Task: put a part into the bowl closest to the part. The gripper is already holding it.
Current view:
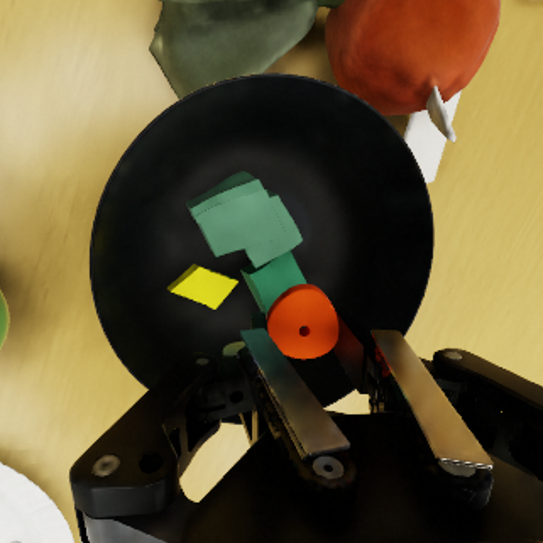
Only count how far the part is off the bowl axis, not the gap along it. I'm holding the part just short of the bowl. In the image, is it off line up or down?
down

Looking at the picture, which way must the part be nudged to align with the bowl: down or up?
Up

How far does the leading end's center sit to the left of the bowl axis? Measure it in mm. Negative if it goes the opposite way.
-10.4

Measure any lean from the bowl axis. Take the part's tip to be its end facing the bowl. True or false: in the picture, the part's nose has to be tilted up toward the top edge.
False
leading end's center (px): x=299, y=318
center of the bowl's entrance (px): x=277, y=272
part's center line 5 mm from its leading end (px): x=301, y=323
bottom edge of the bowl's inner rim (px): x=272, y=421
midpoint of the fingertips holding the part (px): x=299, y=329
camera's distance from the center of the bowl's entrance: 16.5 cm
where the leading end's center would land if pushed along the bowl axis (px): x=296, y=314
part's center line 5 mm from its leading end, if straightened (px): x=303, y=322
